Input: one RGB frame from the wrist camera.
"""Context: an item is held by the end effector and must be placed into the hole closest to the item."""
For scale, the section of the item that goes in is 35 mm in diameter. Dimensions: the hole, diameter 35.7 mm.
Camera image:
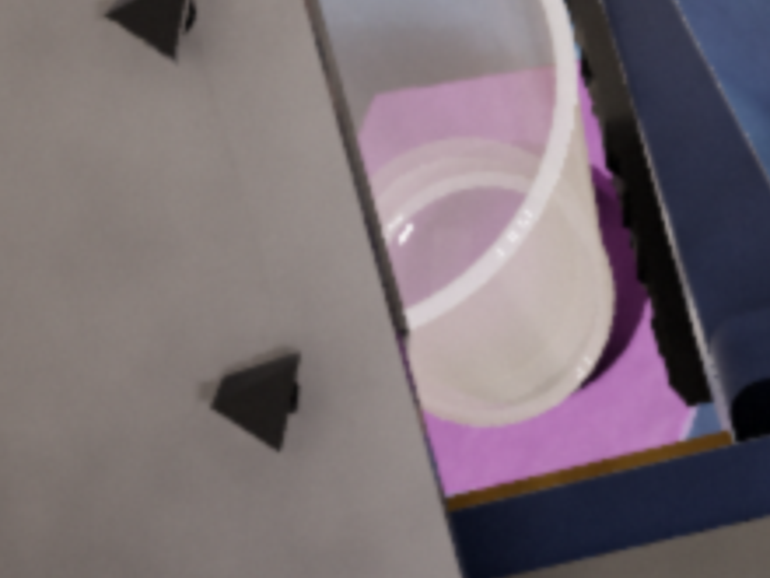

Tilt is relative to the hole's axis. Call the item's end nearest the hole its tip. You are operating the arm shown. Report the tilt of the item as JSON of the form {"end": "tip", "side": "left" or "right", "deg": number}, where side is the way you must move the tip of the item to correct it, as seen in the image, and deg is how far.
{"end": "tip", "side": "left", "deg": 2}
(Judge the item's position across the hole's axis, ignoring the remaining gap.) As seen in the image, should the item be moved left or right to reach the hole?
Right
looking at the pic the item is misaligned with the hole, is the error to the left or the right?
to the left
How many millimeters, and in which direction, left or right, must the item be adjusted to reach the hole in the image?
3.7 mm, right
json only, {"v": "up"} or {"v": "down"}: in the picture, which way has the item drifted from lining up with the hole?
{"v": "down"}
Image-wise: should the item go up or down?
Up
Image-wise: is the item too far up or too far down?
Too far down
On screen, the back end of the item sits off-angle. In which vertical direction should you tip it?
Down
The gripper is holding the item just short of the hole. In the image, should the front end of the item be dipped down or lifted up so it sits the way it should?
up
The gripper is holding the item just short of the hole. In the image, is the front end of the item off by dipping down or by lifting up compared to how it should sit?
down
